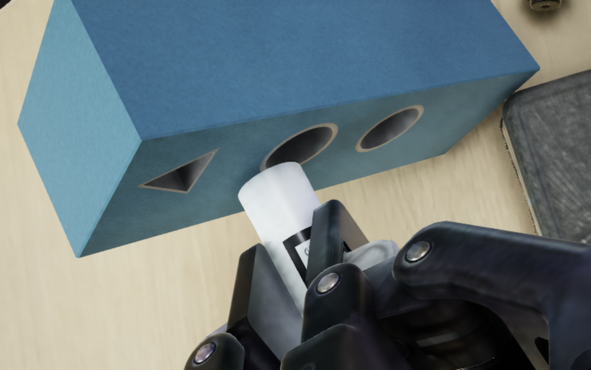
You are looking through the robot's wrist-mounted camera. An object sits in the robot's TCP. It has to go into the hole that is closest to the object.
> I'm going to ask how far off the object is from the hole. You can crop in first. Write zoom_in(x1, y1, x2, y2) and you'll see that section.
zoom_in(130, 50, 390, 310)
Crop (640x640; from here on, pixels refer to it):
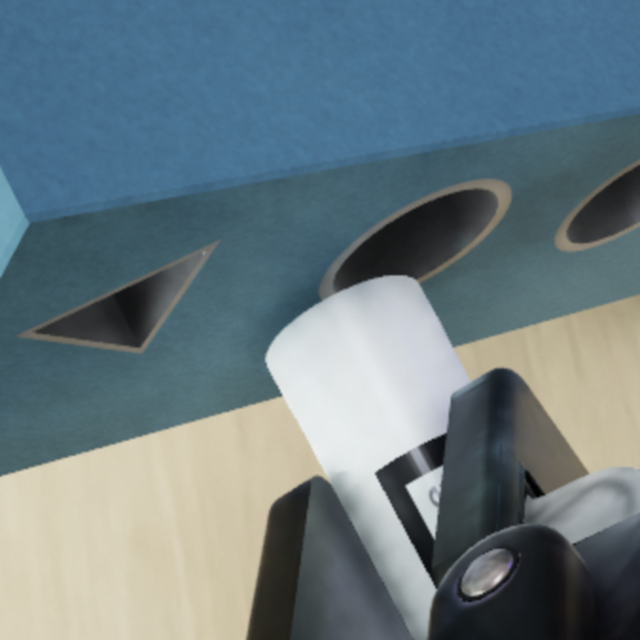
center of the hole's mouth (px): (416, 245)
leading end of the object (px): (341, 321)
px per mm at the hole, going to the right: 9.6
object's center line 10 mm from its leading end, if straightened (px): (385, 401)
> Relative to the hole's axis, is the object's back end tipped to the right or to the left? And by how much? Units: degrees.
0.9° left
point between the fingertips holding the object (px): (444, 501)
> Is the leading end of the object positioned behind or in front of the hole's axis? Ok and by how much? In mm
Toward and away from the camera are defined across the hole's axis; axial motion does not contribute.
2.5 mm behind
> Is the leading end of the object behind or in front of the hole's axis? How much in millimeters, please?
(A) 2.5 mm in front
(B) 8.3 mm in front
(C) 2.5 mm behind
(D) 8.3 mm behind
C
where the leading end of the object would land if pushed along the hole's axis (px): (331, 303)
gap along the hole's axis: 2.3 mm
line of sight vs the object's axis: 71.3°
